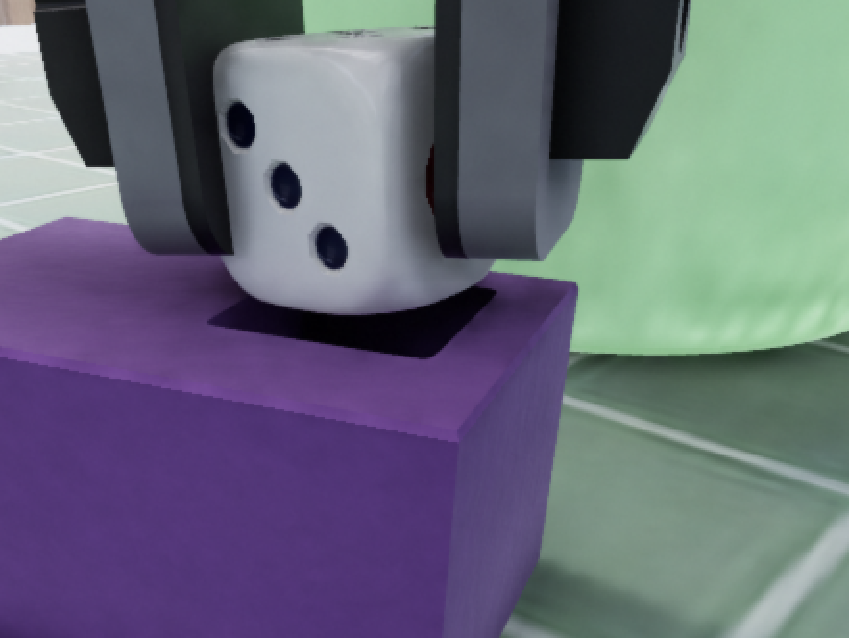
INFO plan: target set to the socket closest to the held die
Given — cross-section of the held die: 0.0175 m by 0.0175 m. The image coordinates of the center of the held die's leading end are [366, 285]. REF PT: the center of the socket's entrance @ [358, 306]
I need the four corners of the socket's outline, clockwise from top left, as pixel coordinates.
[201, 323], [303, 263], [500, 290], [430, 360]
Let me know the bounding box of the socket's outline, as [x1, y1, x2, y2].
[201, 263, 500, 360]
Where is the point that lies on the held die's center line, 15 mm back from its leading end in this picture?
[355, 73]
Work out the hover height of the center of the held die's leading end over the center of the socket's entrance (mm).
1.2 mm
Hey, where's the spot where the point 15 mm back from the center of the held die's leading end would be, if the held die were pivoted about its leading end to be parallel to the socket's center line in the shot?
[372, 73]
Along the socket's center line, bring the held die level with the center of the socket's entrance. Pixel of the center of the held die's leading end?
[366, 300]
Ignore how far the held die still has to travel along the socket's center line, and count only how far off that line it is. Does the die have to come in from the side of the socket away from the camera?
Yes
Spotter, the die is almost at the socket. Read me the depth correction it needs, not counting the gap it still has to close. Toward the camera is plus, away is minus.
+1.4 mm
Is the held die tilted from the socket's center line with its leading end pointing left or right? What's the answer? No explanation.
Right
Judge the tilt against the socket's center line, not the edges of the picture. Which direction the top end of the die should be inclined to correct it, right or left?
It should be inclined to the right.
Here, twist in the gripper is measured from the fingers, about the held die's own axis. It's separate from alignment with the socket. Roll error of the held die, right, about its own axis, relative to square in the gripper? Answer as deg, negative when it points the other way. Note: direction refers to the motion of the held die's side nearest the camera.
-20
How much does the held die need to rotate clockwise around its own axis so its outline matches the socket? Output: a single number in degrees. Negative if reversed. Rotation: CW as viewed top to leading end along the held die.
-16
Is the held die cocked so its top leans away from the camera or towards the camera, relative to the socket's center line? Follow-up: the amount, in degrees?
Away, 2 degrees
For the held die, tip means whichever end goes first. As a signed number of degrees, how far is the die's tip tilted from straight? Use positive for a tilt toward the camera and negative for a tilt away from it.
+2°
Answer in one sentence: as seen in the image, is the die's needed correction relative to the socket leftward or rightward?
Its needed correction is leftward.
